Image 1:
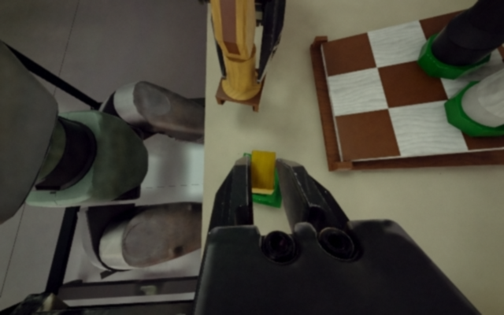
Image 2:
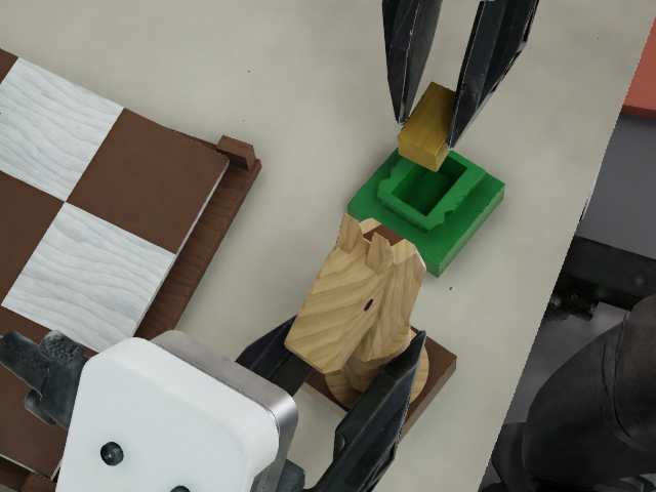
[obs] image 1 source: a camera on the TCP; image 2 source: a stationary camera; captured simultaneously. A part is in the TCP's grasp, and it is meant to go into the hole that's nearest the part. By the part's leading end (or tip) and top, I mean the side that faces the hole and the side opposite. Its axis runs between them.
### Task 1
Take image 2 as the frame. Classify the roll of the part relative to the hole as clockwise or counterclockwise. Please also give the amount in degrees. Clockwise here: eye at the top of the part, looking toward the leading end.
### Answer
7° counterclockwise
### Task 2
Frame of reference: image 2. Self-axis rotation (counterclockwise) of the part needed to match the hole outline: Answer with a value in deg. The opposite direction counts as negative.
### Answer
-7
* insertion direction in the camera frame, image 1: [0.00, 0.25, 0.97]
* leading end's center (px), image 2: [434, 135]
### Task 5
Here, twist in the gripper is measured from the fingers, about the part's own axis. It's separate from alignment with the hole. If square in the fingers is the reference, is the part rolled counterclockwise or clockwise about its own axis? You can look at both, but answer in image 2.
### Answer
clockwise
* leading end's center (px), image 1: [261, 175]
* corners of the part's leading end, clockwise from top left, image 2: [432, 98], [471, 116], [436, 173], [397, 154]
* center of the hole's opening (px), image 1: [261, 180]
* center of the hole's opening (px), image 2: [429, 180]
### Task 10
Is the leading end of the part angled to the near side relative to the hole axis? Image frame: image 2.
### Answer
no
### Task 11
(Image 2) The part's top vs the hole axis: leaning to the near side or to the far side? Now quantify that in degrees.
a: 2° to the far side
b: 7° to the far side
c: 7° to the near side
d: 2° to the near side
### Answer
c
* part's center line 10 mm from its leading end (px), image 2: [433, 123]
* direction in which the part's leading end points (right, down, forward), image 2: [0.12, 0.35, 0.93]
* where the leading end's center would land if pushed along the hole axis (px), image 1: [259, 180]
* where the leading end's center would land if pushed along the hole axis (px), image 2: [433, 181]
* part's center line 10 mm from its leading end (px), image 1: [262, 171]
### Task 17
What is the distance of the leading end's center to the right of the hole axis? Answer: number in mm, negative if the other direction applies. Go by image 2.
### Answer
2
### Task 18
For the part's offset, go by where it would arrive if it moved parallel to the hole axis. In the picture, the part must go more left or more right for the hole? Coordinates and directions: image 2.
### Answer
More left
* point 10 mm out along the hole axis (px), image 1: [262, 178]
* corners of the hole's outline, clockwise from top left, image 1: [255, 163], [273, 167], [267, 197], [248, 193]
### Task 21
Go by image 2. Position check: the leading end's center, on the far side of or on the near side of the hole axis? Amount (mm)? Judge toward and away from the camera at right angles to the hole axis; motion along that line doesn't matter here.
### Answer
0 mm
